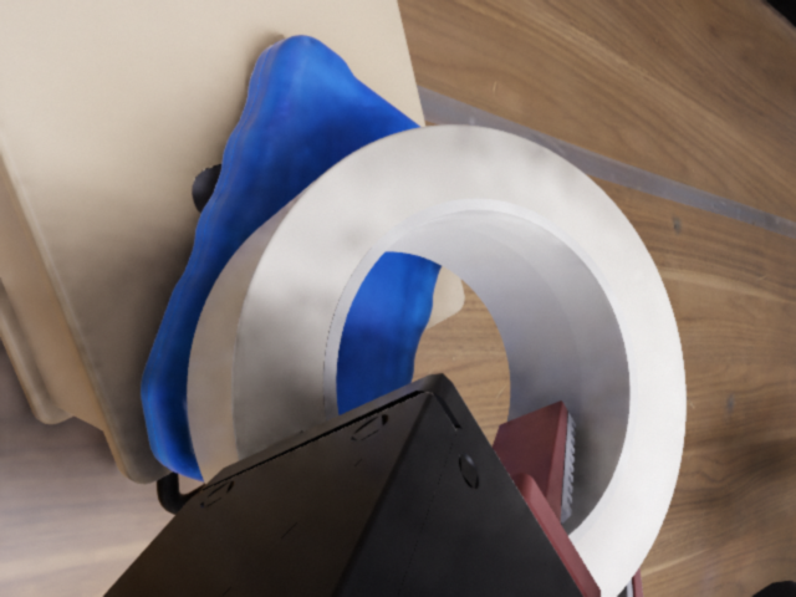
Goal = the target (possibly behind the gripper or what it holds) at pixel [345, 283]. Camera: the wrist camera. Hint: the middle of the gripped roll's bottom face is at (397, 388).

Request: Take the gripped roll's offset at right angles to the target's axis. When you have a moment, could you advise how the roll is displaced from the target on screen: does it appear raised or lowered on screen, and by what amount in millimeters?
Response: Lowered, 29 mm

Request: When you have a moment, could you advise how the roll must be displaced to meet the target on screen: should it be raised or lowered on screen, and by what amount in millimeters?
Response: Raised, 29 mm

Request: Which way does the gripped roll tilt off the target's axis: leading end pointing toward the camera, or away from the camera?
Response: Away

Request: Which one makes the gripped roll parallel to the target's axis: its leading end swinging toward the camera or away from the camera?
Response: Toward

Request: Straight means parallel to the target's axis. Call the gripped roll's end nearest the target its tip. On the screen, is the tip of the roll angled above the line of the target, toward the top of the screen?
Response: No

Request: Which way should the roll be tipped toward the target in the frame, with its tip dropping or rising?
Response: rising
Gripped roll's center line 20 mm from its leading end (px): (432, 387)
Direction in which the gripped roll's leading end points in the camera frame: [-0.45, 0.13, 0.89]
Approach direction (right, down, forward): [-0.67, -0.03, 0.74]
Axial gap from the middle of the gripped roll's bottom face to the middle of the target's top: 27 mm
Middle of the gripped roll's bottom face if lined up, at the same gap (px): (403, 284)
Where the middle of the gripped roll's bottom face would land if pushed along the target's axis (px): (340, 377)
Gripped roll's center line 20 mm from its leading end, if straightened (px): (448, 398)
